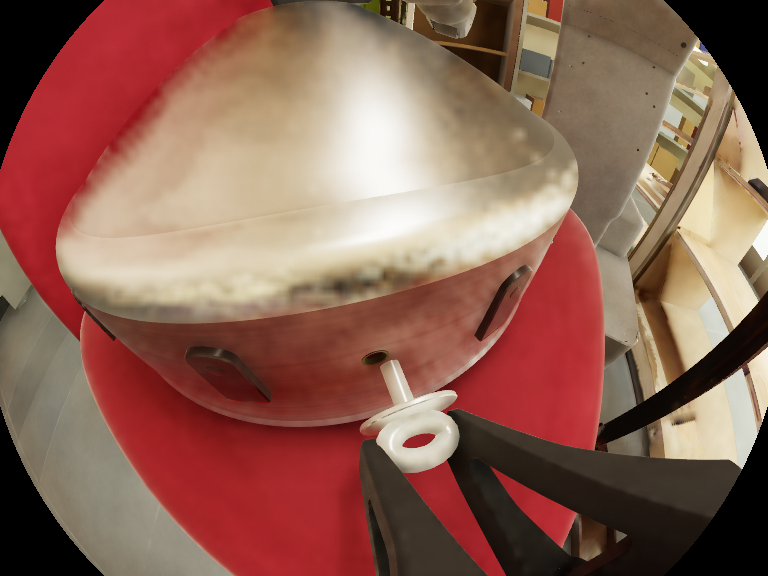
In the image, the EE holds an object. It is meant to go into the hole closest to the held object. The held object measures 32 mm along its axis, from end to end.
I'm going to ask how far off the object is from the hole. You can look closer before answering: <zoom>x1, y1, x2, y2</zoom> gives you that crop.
<zoom>310, 300, 470, 460</zoom>
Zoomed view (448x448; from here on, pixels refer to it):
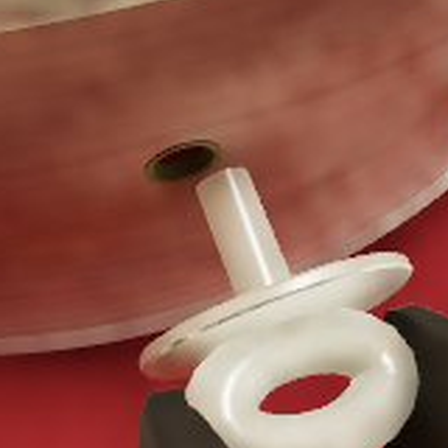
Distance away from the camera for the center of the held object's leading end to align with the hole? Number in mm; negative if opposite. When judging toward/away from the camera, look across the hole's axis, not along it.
-3.8
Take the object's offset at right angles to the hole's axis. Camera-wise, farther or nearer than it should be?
Farther
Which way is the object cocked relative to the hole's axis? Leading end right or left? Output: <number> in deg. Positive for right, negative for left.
-1
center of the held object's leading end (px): [222, 181]
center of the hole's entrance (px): [183, 164]
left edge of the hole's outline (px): [153, 174]
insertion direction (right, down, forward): [-0.31, -0.73, 0.61]
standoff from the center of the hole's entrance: 1.5 mm
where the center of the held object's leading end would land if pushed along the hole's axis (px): [217, 168]
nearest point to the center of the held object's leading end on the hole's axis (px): [188, 177]
